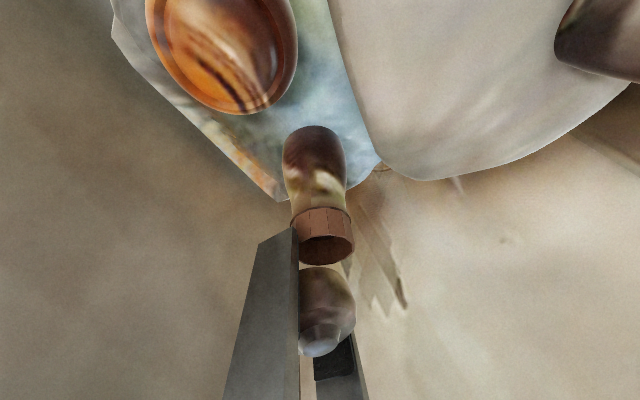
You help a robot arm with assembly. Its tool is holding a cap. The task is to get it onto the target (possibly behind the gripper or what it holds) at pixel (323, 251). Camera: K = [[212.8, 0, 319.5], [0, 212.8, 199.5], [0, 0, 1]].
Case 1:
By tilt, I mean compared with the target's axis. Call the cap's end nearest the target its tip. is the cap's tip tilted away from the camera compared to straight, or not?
yes
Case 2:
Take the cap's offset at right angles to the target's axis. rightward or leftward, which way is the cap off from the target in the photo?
leftward
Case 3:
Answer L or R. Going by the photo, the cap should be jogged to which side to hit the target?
R
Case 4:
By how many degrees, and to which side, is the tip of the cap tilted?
9° to the left
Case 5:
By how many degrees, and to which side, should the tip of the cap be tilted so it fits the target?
9° to the right
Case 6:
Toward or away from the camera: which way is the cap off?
Away from the camera
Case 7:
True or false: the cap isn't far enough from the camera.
False
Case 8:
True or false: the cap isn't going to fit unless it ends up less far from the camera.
True
